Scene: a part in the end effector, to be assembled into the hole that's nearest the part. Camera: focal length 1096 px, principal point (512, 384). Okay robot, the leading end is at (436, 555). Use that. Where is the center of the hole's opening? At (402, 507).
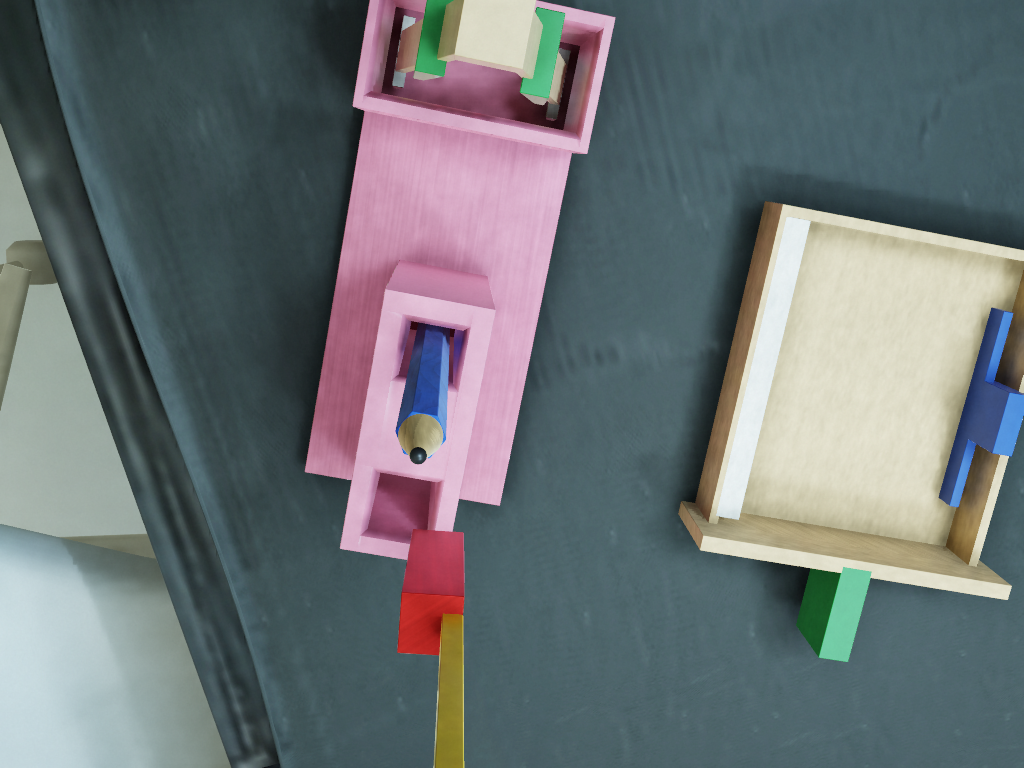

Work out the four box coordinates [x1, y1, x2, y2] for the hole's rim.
[361, 468, 442, 545]

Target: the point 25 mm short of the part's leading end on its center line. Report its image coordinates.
(434, 581)

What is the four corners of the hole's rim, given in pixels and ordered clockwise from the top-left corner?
(373, 468), (442, 480), (430, 545), (361, 534)

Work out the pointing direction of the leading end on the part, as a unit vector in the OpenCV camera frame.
[-0.05, -0.12, 0.99]

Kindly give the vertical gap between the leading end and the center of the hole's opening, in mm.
26.9

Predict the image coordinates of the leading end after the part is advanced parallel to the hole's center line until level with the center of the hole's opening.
(437, 524)

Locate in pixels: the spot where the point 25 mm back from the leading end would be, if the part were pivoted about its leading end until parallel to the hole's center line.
(434, 589)

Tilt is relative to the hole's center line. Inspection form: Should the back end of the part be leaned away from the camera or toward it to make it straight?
The back end should be leaned 5° away from the camera.

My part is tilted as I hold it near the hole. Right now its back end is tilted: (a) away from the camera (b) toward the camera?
b

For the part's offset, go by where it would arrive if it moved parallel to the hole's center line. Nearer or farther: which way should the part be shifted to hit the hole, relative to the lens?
Nearer

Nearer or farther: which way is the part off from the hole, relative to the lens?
Farther

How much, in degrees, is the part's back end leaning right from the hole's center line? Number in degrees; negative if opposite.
-1

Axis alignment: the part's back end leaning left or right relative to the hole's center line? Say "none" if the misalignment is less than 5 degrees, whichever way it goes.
none

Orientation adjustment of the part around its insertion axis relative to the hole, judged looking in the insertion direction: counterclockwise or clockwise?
clockwise

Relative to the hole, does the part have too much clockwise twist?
No.

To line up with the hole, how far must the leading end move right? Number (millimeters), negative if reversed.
-11.7

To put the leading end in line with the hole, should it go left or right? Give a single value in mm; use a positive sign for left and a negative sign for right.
11.7
